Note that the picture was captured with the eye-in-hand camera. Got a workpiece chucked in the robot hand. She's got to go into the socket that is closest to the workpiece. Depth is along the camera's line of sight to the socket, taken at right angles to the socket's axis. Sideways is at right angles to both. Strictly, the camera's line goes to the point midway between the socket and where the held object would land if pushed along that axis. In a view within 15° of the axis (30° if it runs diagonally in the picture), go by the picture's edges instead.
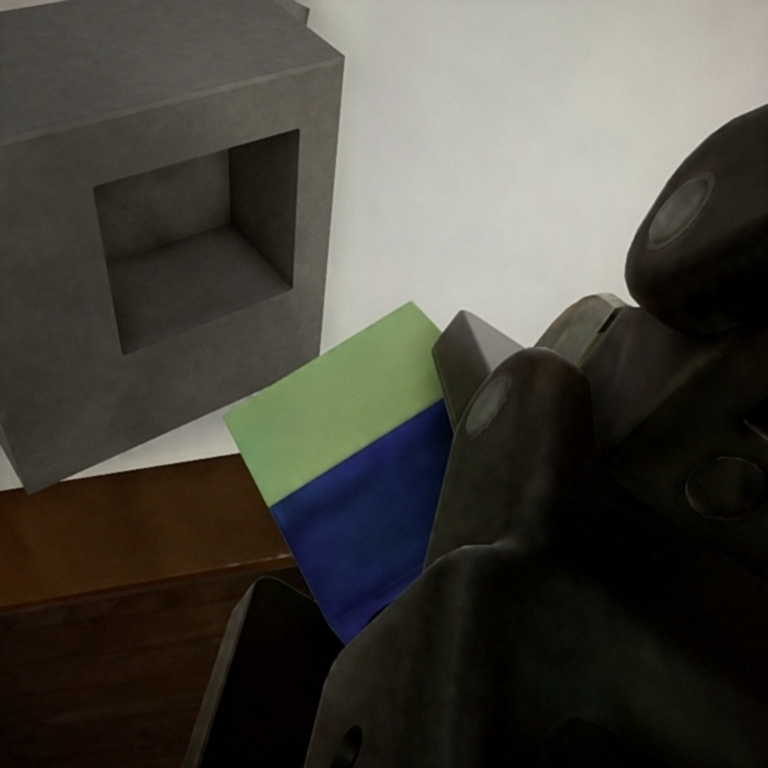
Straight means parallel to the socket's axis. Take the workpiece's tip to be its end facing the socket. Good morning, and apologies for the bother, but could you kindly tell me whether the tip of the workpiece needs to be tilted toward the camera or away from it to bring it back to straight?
Toward
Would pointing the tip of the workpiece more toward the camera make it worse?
No
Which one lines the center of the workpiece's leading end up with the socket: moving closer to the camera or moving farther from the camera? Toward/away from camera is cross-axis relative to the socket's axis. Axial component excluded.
closer
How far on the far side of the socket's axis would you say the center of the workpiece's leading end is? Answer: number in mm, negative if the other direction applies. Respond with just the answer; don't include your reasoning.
14.9
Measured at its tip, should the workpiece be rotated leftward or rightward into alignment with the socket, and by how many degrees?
Leftward, 4°
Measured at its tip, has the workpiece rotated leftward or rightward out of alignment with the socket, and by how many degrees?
Rightward, 4°
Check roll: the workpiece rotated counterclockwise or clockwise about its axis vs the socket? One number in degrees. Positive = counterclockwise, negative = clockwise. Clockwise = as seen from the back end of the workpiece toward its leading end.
20
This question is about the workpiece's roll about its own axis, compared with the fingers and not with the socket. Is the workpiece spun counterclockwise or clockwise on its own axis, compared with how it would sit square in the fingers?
clockwise
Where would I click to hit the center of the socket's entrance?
[208, 246]
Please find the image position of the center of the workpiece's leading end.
[354, 423]
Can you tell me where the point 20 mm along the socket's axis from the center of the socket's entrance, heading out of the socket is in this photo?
[274, 321]
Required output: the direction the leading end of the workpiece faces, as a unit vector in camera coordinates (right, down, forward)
[-0.44, -0.56, 0.70]
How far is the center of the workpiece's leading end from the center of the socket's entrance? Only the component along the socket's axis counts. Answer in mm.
33.7 mm
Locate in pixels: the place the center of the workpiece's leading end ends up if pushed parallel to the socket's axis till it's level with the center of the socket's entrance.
[243, 296]
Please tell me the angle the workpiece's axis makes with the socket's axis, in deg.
16°
